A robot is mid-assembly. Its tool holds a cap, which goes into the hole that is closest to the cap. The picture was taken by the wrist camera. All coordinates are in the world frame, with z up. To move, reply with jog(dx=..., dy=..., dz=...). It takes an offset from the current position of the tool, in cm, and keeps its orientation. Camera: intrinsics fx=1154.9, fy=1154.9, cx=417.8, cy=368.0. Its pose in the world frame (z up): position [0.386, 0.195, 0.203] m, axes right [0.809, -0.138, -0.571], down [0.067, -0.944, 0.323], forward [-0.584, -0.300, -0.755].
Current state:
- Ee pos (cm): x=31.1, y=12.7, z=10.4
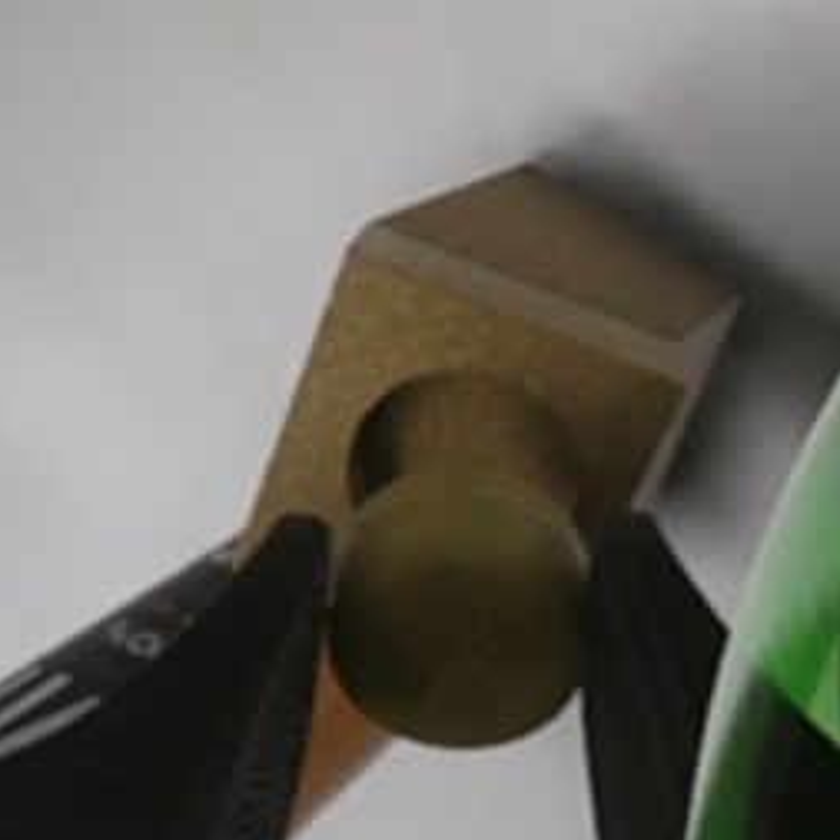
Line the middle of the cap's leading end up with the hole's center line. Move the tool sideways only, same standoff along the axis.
jog(dx=-0.2, dy=0.0, dz=0.1)
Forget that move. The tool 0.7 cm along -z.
jog(dx=0.0, dy=0.0, dz=-0.7)
